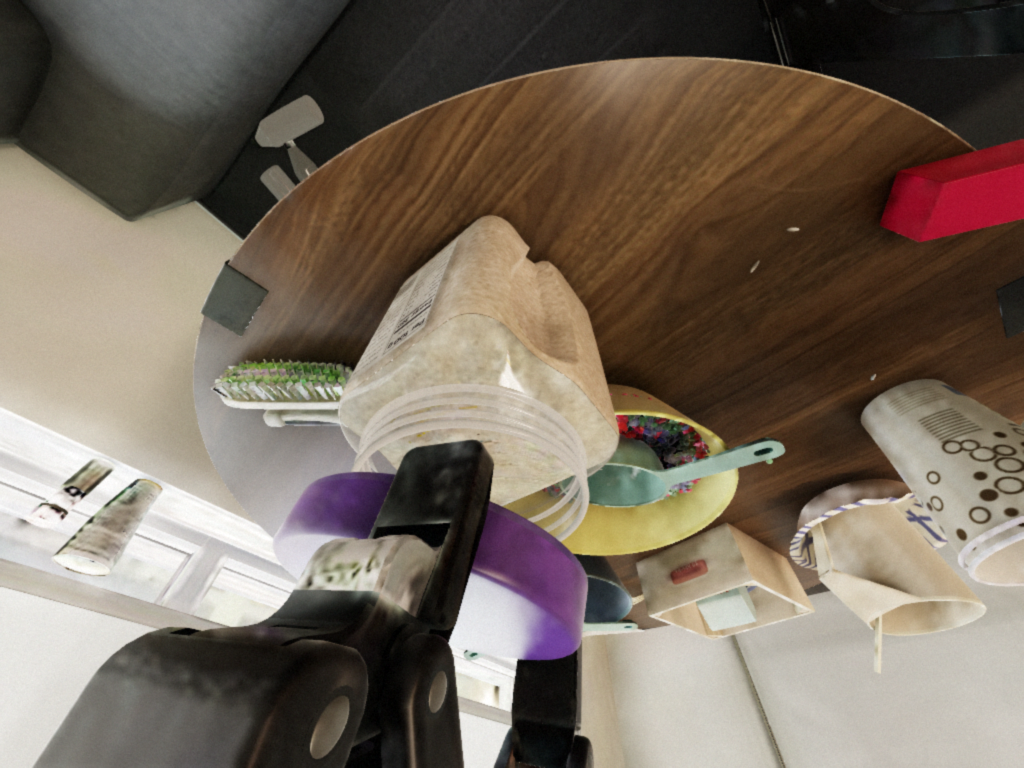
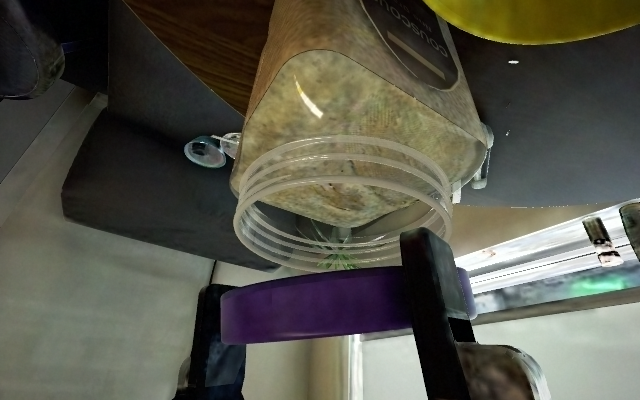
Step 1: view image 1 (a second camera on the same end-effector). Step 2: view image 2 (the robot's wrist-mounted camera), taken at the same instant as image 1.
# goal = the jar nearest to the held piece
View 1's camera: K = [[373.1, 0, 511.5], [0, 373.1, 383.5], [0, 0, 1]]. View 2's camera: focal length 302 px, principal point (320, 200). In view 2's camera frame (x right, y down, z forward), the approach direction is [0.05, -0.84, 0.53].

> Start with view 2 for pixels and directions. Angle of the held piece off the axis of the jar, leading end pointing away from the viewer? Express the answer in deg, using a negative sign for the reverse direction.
-10.4
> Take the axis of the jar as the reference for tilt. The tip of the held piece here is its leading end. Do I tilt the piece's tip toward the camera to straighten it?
No.
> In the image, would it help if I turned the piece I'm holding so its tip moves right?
Yes
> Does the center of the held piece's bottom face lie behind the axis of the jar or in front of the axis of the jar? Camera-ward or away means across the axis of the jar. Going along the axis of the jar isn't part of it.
behind
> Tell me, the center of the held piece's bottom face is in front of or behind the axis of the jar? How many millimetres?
behind, 7.5 mm
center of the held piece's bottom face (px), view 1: (440, 554)
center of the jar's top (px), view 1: (469, 508)
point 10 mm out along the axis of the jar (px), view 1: (466, 534)
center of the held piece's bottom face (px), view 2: (343, 288)
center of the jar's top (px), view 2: (340, 240)
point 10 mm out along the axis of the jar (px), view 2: (340, 263)
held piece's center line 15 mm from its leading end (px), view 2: (348, 327)
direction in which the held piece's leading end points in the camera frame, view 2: [-0.09, -0.92, 0.38]
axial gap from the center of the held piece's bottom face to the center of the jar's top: 17.6 mm
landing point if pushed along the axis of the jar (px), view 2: (343, 248)
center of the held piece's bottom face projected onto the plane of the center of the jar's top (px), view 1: (448, 507)
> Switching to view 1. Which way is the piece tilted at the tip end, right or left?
Right
